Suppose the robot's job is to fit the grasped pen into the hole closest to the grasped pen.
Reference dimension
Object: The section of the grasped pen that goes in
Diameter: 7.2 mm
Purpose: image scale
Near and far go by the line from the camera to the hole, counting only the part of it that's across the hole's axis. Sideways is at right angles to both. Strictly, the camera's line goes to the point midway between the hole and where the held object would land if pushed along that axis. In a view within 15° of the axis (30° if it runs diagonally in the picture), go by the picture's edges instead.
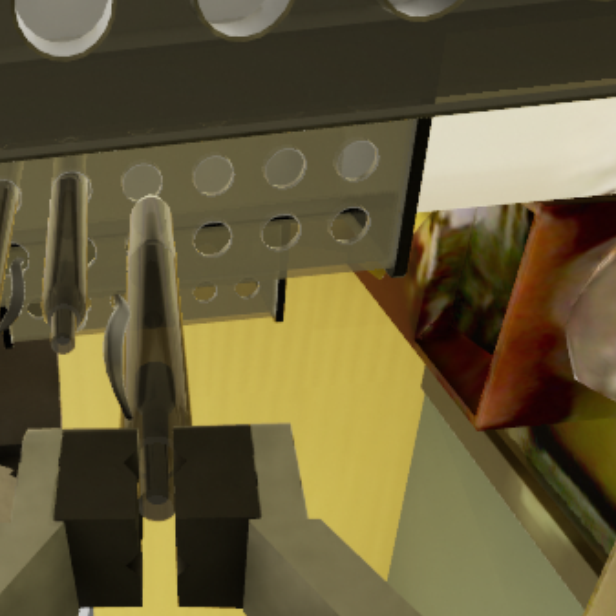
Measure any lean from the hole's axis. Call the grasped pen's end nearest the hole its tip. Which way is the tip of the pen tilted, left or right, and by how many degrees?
Right, 5 degrees
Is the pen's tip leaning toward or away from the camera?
It's leaning away from the camera.
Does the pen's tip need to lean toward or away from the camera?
It needs to lean toward the camera.
